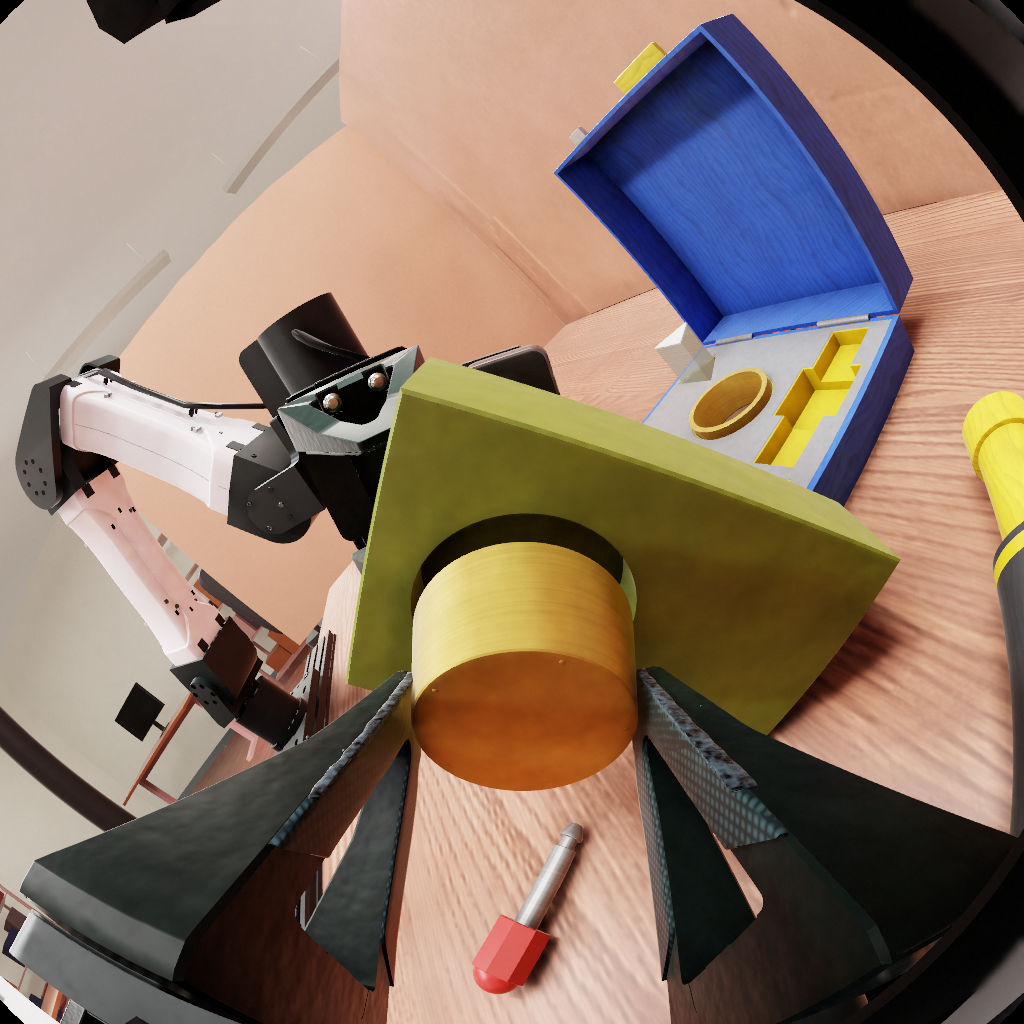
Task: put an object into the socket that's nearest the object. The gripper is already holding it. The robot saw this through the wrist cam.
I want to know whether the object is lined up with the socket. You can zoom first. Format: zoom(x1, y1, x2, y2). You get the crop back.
zoom(320, 480, 740, 900)
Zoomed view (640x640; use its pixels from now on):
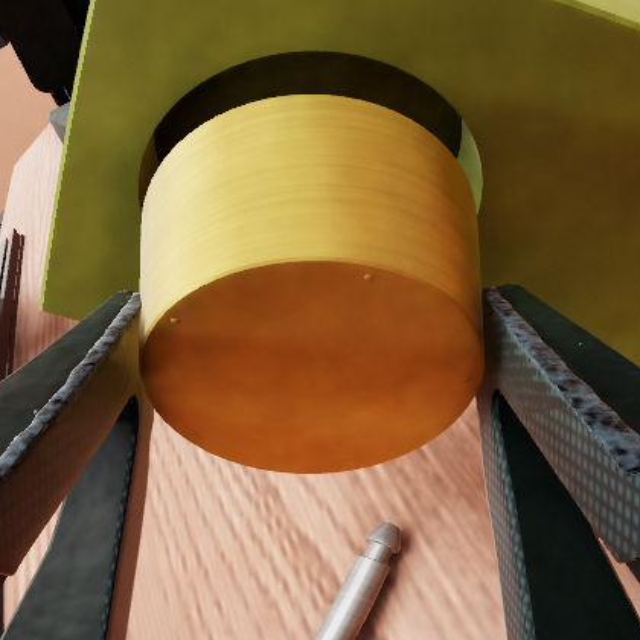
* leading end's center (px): [309, 240]
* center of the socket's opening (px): [311, 205]
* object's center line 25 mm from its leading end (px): [311, 366]
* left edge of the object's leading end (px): [144, 242]
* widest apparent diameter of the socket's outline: 344 px
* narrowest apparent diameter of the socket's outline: 268 px
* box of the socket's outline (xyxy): [139, 50, 481, 320]
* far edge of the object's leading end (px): [313, 351]
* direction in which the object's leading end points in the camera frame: [0.01, -0.42, 0.91]
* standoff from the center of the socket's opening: 8.6 mm
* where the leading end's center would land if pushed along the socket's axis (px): [308, 204]
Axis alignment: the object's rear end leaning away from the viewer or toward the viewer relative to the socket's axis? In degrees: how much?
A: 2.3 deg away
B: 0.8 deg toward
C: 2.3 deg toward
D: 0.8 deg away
C
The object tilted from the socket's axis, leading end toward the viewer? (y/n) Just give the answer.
no
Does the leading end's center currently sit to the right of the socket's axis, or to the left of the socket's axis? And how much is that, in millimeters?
left, 0.4 mm
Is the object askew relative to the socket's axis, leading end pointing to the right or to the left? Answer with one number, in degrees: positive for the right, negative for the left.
0.6
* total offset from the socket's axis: 0.5 mm
